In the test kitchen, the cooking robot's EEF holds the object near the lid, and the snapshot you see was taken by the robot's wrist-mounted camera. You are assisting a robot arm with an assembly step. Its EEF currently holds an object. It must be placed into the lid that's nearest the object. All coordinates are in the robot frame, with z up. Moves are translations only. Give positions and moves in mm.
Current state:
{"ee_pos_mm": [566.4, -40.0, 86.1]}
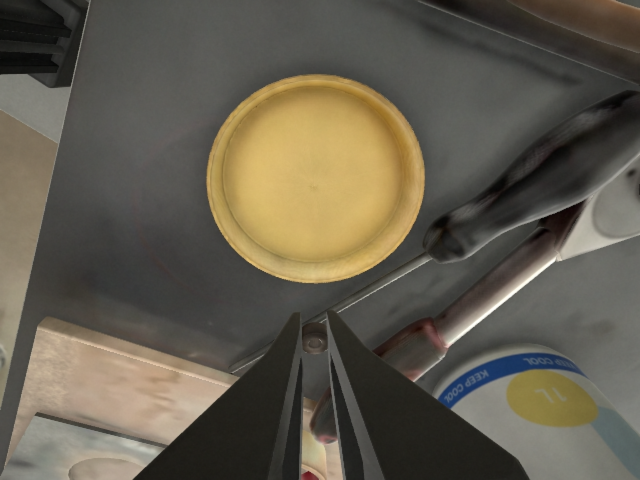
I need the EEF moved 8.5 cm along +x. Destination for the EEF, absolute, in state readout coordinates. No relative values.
[651.4, -40.0, 86.1]
